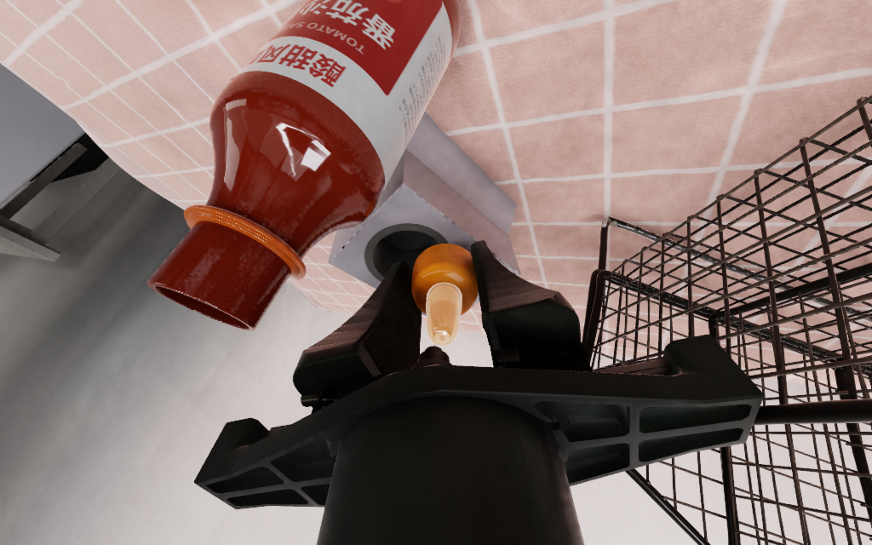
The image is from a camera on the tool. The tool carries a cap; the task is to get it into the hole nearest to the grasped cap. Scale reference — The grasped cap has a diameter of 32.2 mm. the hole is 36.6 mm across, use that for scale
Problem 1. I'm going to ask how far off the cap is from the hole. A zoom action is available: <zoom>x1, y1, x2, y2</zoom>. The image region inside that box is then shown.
<zoom>330, 140, 560, 370</zoom>
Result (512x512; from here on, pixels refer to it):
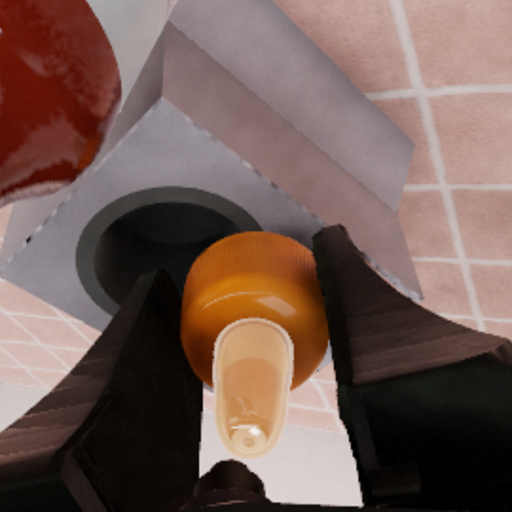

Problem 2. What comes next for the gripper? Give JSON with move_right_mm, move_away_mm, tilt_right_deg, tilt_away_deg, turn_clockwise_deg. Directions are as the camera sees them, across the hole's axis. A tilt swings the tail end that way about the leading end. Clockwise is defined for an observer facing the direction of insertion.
{"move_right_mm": -18.2, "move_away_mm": -1.5, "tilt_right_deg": 4, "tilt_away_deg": 14, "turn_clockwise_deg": 0}

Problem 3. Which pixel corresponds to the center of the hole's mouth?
[174, 266]

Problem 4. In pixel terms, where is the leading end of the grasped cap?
[256, 295]

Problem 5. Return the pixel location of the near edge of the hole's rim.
[169, 201]

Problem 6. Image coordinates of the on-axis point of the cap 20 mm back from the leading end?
[256, 346]

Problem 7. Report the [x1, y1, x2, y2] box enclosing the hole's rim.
[93, 202, 254, 321]

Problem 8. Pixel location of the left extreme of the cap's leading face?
[184, 296]

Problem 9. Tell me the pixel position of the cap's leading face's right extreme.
[329, 295]

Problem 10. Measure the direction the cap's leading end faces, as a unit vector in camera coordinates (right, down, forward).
[0.03, -0.50, 0.87]

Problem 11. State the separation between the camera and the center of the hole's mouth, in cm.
17.4 cm

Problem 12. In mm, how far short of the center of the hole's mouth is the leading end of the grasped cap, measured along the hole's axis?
9.1 mm

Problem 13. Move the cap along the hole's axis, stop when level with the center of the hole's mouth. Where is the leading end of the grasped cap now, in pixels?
[254, 268]
